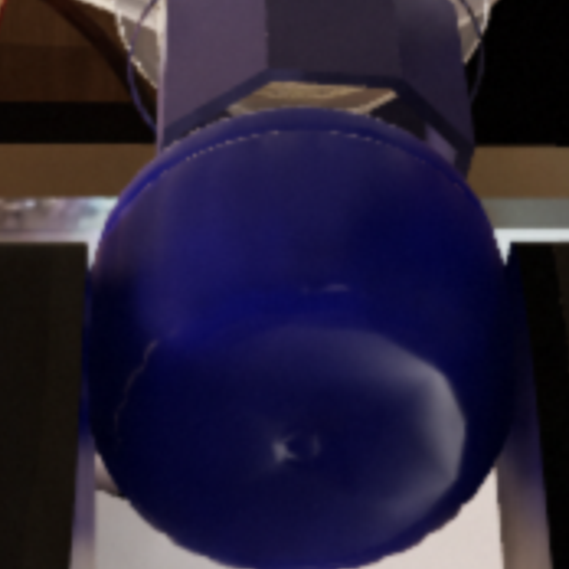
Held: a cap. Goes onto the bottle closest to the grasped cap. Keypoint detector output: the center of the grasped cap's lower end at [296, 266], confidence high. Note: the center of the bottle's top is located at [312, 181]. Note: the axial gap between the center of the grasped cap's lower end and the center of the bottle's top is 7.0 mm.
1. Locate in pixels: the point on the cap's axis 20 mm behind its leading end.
[307, 441]
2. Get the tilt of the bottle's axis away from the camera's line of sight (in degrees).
48°
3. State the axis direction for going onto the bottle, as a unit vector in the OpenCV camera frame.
[-0.07, -0.70, 0.71]
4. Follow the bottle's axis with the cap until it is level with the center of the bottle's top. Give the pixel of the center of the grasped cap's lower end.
[293, 199]
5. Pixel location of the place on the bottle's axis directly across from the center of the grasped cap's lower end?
[316, 249]
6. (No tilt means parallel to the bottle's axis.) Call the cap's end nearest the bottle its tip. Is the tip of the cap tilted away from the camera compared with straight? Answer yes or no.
yes
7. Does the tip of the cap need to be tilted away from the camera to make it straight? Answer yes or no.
no
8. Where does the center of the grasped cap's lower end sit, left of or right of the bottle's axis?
Left
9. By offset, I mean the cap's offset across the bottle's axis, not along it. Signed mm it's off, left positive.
2 mm
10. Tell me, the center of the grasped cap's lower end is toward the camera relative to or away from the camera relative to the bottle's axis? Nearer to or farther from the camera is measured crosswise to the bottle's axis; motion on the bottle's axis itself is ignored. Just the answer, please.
Away
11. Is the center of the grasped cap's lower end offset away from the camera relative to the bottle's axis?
Yes
